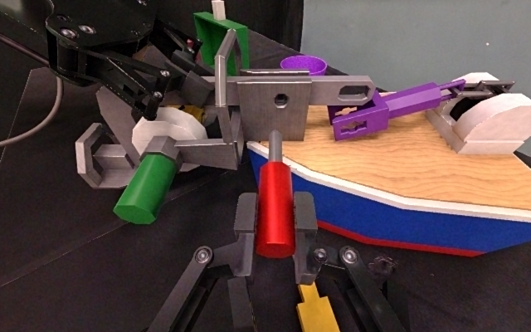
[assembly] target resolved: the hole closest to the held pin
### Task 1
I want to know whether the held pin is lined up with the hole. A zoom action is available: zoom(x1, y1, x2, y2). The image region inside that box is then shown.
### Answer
zoom(230, 70, 330, 170)
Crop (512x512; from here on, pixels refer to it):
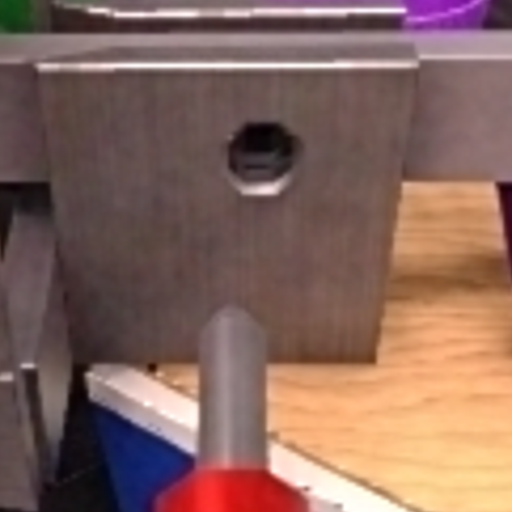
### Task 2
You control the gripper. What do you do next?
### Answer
Move the held pin 4.4 mm right and 7.2 mm to the near side. Then guide it straight in.
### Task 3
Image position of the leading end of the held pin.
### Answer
(232, 318)
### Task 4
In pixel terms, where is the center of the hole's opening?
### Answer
(262, 158)
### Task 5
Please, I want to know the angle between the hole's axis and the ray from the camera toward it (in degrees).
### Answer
30.1
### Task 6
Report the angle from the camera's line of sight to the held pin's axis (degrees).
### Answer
38.8
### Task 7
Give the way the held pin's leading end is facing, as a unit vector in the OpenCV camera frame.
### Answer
[0.03, -0.74, 0.67]
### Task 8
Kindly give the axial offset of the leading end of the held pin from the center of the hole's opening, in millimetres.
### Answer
26.1
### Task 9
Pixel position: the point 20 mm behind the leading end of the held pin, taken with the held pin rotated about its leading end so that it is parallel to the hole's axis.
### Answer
(232, 428)
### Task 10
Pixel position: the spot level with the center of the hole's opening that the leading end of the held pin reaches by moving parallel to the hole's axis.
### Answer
(231, 204)
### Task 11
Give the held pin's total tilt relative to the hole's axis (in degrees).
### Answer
0.6
